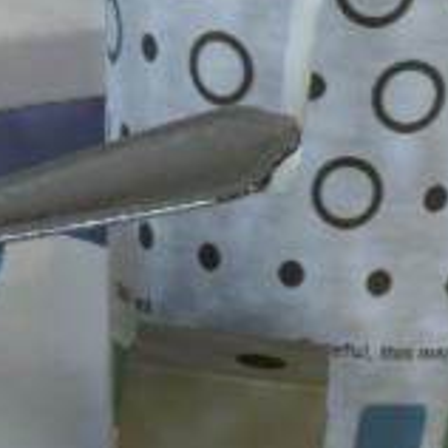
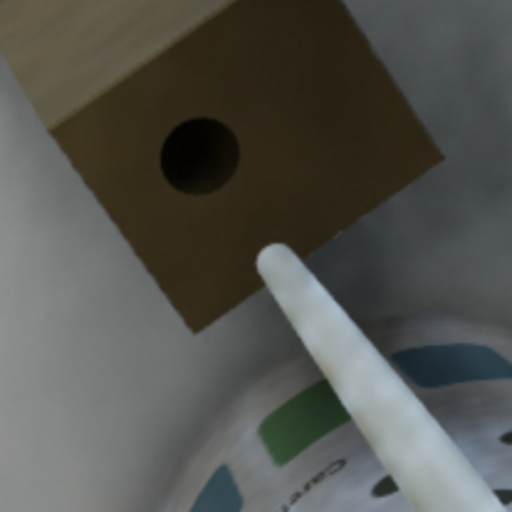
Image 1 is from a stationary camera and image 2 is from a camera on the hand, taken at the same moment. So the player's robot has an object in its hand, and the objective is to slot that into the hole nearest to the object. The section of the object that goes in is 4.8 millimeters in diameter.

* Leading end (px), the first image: x=282, y=193
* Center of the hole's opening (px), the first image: x=260, y=361
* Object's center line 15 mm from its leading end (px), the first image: x=295, y=90
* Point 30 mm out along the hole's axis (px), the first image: x=287, y=158
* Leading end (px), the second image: x=274, y=260
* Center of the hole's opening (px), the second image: x=200, y=156
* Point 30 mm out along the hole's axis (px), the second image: x=281, y=269
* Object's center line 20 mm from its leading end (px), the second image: x=338, y=346
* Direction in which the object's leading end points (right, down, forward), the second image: [-0.28, -0.29, 0.92]
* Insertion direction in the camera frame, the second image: [-0.27, -0.29, 0.92]
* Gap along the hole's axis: 24.5 mm
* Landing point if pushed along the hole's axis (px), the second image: x=208, y=169
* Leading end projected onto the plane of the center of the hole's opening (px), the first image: x=261, y=358
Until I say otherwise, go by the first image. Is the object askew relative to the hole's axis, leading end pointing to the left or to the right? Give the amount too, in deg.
0 degrees
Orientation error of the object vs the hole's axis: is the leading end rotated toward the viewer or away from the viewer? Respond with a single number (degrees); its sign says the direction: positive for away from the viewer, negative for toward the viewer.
0
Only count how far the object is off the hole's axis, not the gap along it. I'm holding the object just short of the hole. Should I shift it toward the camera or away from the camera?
I should shift it toward the camera.
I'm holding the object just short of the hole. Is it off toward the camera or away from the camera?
It's off away from the camera.
